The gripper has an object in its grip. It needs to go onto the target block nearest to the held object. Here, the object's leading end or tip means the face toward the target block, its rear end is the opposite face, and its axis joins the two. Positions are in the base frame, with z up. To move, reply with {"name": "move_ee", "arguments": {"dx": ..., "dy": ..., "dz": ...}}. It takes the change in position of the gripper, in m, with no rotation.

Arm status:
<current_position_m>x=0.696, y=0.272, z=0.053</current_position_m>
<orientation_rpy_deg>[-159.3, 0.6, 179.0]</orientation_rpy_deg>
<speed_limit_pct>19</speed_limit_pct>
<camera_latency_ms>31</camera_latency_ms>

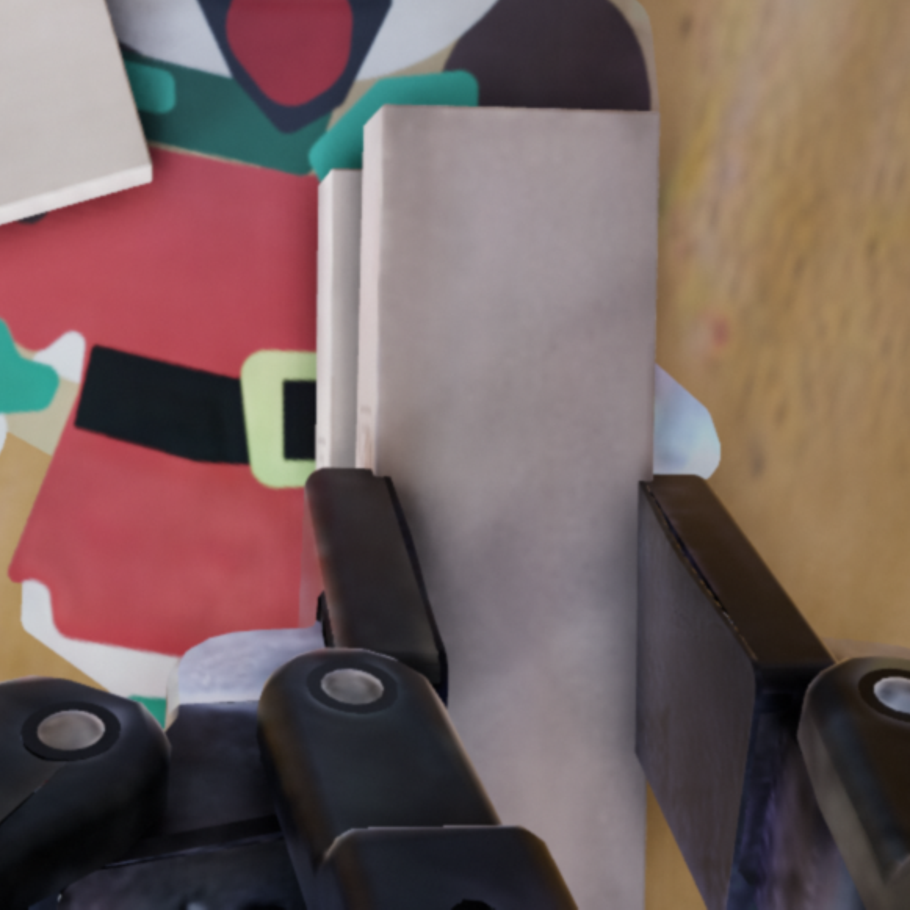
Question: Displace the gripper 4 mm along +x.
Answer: {"name": "move_ee", "arguments": {"dx": 0.004, "dy": 0.000, "dz": 0.000}}
